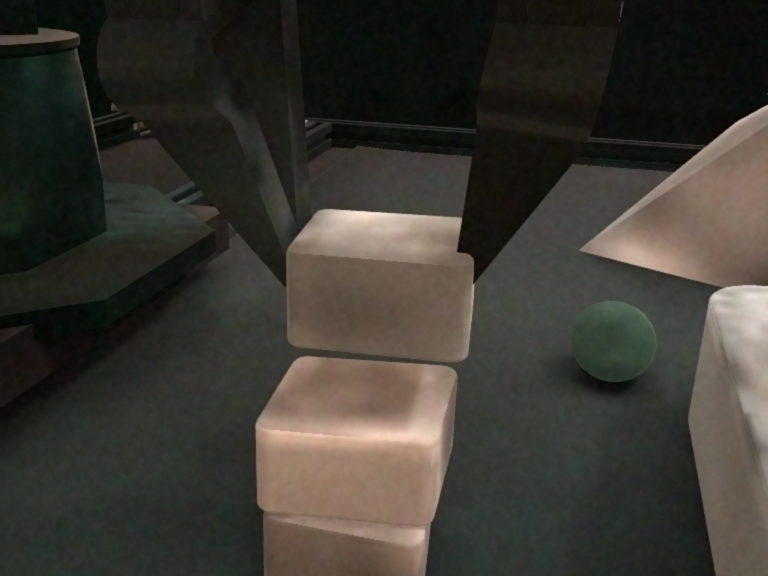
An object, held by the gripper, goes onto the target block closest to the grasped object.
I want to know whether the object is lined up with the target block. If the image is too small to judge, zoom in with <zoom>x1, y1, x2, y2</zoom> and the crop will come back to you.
<zoom>220, 190, 590, 560</zoom>
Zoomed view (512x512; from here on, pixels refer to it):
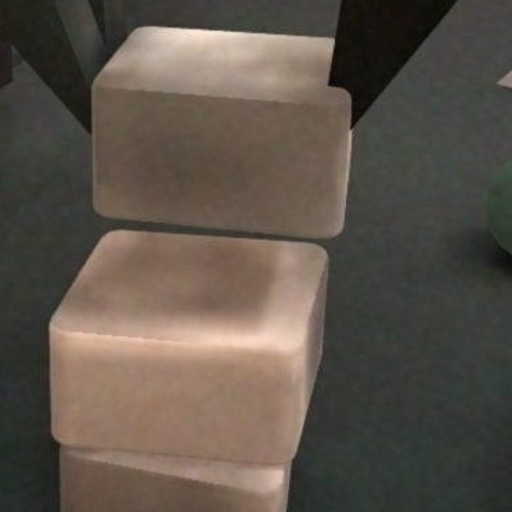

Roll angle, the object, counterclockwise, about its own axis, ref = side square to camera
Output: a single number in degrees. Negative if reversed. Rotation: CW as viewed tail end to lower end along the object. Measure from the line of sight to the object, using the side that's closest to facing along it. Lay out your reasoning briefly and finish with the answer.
Across its lower end, its midline runs from (108,177) to (346,194)
Square to the camera, that would run from (106,181) to (346,189)
So it's rolled about 7° clockwise
Final answer: -7

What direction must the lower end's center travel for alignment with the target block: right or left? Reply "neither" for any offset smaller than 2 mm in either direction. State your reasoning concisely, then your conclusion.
Lower end at (226,185), target block at (198,279)
Gap along the axis ≈ 15.2 mm
Pushed straight on, it lands at (223,268)
Its miss has a component of 24.4 px right
Scale that way ≈ 5.91 px/mm
Offset = 24.4 / 5.91 = 4.1 mm
Final answer: left

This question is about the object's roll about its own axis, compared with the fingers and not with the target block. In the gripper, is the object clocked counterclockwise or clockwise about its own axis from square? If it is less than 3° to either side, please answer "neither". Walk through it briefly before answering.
Across its lower end, its midline runs from (108,177) to (346,194)
Square in the fingers, that would run from (112,172) to (344,199)
So it's rolled about 7° counterclockwise
Final answer: counterclockwise

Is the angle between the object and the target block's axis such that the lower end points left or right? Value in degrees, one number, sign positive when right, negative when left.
0

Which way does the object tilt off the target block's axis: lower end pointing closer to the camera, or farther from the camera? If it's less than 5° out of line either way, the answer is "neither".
neither

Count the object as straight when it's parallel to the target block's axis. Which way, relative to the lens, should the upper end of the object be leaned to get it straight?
Toward the lens

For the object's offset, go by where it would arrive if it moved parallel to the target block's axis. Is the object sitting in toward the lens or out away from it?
out

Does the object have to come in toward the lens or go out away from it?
in

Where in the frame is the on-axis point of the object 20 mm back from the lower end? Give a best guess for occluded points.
(230,69)

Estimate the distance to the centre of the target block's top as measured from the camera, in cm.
20.5 cm

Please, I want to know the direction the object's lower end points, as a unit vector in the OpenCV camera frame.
[-0.03, 0.95, 0.31]

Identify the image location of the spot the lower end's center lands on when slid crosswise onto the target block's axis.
(200,195)

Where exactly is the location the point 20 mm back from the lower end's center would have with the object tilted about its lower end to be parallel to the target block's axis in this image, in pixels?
(230,70)

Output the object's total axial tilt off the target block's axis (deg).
2°
